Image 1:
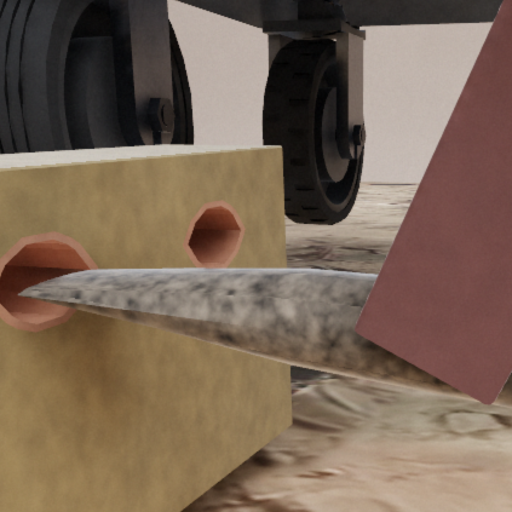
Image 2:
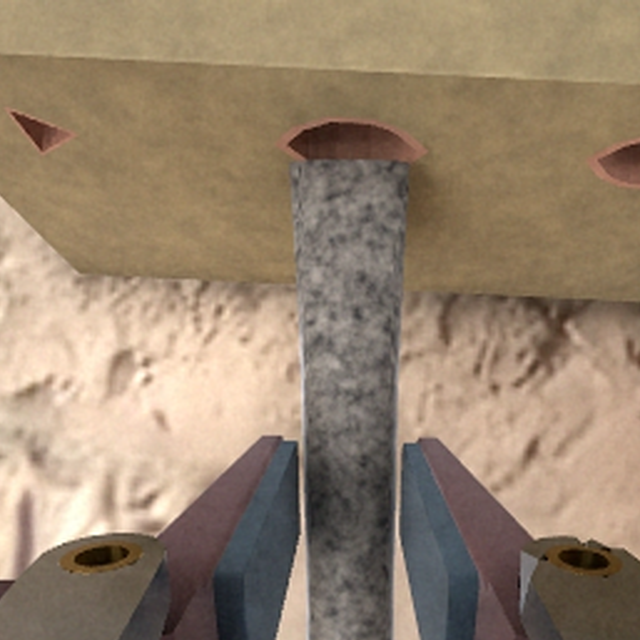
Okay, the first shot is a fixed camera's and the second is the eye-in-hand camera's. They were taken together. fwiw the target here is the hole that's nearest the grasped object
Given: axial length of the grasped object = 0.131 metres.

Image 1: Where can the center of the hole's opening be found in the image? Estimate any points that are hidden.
[45, 281]

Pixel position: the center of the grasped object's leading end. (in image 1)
[60, 282]

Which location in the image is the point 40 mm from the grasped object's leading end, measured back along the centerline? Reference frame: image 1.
[293, 315]

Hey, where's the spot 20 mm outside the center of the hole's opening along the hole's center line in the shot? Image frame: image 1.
[153, 287]

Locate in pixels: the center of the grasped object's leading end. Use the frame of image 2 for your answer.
[349, 162]

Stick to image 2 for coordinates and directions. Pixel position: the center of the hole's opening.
[351, 147]

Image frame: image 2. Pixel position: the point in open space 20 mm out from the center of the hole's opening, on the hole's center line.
[345, 245]

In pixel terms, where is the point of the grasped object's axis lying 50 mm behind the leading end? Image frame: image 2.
[349, 416]

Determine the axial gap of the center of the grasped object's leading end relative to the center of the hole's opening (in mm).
3 mm

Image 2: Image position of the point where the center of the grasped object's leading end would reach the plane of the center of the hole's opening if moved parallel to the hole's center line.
[350, 147]

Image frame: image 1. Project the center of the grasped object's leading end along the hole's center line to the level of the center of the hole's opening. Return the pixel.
[44, 281]

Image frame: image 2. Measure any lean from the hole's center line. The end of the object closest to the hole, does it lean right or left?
It leans left.

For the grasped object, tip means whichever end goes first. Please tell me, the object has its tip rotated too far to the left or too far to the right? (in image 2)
Too far to the left.

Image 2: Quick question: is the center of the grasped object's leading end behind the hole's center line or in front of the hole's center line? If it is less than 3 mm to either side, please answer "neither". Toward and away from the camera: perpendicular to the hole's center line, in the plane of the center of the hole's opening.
neither
